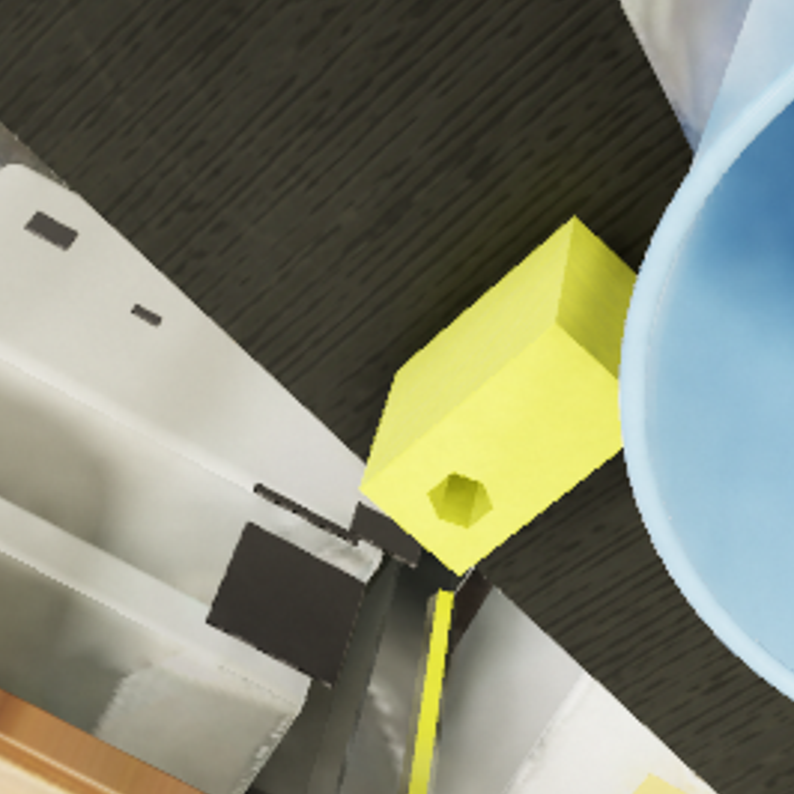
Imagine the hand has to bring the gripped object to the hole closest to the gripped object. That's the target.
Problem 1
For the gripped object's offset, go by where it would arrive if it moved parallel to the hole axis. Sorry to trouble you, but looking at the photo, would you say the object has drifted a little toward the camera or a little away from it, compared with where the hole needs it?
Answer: away
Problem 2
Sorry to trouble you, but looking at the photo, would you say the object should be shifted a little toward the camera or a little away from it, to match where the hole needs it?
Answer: toward
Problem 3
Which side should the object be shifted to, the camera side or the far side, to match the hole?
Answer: The camera side, 8.6 mm.
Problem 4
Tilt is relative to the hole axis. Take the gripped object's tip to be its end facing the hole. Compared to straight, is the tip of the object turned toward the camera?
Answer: No
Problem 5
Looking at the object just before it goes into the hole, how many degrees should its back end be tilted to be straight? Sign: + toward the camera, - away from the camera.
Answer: -8°
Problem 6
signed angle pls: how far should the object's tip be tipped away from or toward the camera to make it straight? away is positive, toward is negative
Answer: -8°
